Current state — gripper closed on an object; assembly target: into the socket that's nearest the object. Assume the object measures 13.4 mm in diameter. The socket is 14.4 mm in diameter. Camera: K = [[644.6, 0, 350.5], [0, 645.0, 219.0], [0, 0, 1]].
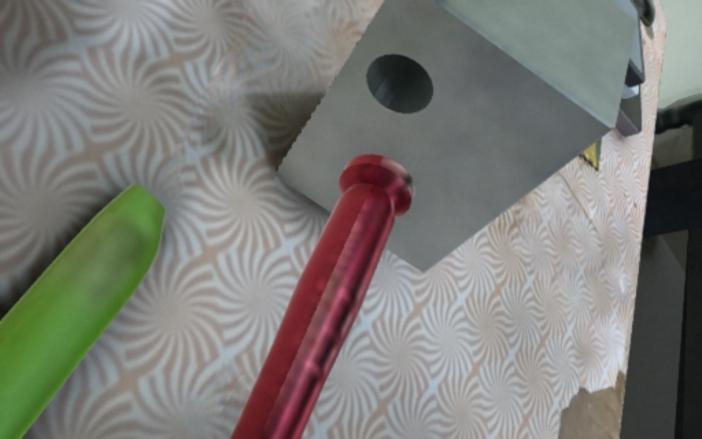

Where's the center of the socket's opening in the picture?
[399, 84]

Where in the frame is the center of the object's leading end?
[380, 179]

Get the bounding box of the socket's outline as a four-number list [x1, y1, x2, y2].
[366, 54, 433, 113]

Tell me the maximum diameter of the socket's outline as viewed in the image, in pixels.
71

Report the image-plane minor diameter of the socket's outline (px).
55

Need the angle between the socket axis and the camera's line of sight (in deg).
40.6

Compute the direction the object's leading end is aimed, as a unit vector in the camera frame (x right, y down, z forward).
[0.32, -0.70, 0.64]

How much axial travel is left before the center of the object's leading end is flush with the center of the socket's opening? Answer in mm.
25.5 mm

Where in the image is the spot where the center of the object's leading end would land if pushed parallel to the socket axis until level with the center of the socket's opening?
[423, 96]

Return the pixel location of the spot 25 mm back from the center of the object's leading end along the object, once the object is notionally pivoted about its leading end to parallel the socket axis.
[325, 285]

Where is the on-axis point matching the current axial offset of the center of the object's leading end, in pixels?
[353, 166]

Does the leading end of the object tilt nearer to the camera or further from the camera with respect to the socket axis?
Further

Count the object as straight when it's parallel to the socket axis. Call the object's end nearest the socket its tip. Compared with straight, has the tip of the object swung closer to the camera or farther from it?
farther
